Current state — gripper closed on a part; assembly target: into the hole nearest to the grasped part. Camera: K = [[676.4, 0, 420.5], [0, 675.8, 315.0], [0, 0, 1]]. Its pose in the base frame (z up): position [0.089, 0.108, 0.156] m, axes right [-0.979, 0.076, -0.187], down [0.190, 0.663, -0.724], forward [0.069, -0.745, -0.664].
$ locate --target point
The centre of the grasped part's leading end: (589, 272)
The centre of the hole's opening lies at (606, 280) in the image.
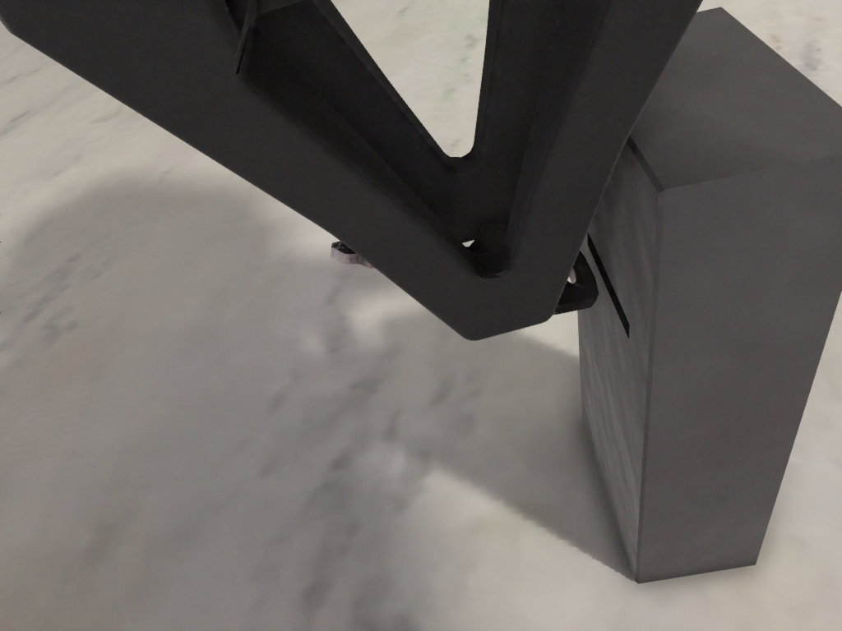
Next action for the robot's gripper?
Swing the part's rear end 15° toward the bottom of the picture and 15° away from the viewer, pivoting on its leading end. Shift the part 2.1 mm toward the bottom of the picture and 1.7 mm toward the viewer. Then push it straight in.
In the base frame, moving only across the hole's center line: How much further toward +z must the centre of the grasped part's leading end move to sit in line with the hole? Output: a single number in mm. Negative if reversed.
-0.4
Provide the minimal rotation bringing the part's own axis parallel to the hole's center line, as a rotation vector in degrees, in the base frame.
[0, 21, -1]
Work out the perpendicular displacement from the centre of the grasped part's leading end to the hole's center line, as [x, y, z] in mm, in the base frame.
[0.0, 2.7, -0.4]
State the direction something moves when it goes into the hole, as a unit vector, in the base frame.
[-1.00, 0.00, 0.00]
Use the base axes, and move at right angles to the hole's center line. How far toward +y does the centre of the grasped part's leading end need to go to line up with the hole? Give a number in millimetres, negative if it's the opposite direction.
2.7
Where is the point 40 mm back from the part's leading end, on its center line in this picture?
(365, 252)
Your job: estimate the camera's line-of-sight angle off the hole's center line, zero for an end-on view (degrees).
78°
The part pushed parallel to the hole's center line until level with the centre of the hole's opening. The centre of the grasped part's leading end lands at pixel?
(602, 269)
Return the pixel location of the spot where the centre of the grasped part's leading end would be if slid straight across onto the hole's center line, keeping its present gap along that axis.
(593, 283)
